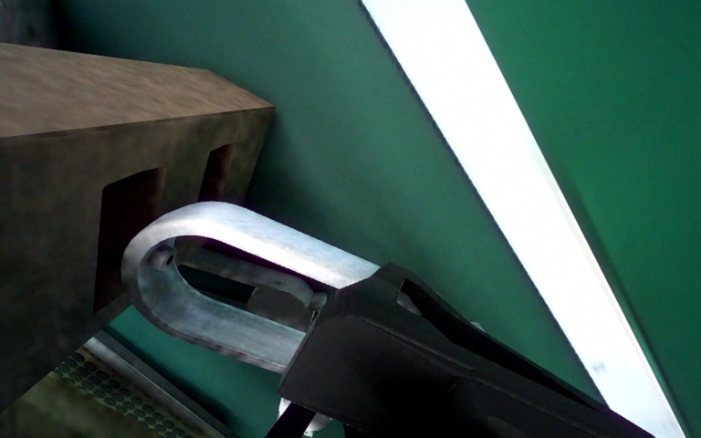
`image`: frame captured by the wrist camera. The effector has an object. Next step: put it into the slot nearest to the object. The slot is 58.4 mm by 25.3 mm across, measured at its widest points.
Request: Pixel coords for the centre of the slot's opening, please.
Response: x=129, y=240
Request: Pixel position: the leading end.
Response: x=138, y=245
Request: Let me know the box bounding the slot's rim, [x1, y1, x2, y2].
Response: [92, 162, 168, 316]
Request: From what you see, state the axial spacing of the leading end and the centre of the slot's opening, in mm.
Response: 4.4
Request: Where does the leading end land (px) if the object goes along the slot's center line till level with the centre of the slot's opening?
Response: x=127, y=239
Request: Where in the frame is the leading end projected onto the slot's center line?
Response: x=141, y=245
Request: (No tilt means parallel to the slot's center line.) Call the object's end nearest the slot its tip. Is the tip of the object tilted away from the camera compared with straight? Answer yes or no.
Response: no
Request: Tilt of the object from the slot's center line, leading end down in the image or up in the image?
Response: down
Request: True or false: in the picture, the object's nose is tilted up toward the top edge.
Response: False
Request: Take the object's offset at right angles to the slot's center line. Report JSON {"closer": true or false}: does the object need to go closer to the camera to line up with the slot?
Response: {"closer": false}
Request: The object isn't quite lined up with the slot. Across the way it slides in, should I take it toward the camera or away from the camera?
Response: away
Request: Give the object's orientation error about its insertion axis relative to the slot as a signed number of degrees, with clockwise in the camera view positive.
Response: 6.4°
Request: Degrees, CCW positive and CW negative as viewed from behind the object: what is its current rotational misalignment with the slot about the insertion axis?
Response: -6.4°
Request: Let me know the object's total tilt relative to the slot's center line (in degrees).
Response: 5.6
